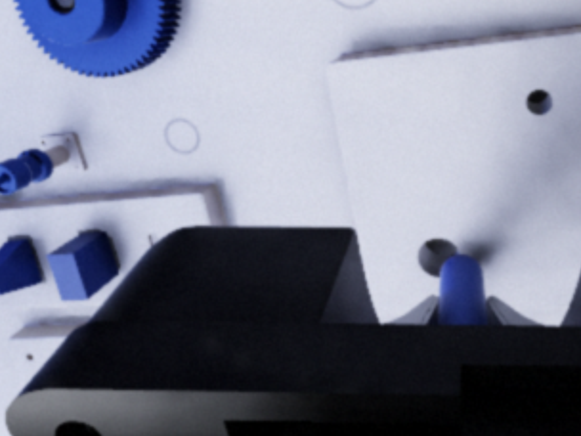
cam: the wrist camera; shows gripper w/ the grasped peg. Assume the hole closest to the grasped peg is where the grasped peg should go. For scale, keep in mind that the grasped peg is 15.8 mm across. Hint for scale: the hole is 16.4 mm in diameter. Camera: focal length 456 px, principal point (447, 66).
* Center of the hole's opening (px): (439, 258)
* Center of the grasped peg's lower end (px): (461, 274)
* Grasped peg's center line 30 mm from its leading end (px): (462, 323)
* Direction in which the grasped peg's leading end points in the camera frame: [0.02, -0.05, 1.00]
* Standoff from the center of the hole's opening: 6.4 mm
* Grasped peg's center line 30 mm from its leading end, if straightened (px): (454, 338)
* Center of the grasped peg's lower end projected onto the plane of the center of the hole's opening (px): (462, 263)
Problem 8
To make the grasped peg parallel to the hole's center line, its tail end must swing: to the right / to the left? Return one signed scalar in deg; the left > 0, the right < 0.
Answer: 3
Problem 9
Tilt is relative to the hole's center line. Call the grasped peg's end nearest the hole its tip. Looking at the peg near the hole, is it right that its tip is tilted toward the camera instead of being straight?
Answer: No
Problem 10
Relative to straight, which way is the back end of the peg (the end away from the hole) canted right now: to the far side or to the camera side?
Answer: Camera side
